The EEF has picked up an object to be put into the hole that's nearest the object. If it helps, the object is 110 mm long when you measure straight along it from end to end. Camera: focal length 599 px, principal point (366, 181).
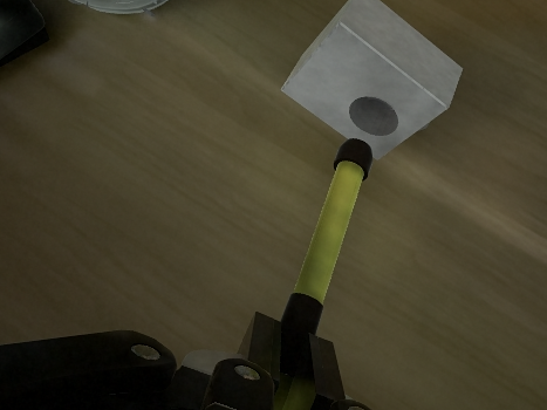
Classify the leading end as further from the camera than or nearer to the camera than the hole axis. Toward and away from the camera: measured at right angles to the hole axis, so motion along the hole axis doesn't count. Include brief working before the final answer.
Leading end at (358, 148), hole at (373, 116)
Gap along the axis ≈ 18.4 mm
Pushed straight in, it lands at (375, 110)
Its miss has a component of 6.4 px nearer to the camera
Scale that way ≈ 1.97 px/mm
Offset = 6.4 / 1.97 = 3.2 mm
Answer: nearer
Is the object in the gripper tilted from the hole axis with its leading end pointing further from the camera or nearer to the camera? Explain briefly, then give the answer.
If it were straight, the object would be seen about 51° from end-on
It's seen about 54° from end-on
Its tail end leans 54 - 51 = 3° further from the camera, so its leading end points nearer to the camera
Answer: nearer
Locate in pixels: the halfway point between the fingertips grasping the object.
(279, 361)
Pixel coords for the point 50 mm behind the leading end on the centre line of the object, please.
(298, 282)
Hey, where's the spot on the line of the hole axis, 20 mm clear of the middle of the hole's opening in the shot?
(354, 158)
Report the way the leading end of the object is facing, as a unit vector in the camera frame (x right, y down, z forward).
[0.32, -0.77, 0.55]
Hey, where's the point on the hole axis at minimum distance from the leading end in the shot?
(356, 154)
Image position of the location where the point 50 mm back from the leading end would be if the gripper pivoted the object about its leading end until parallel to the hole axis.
(298, 278)
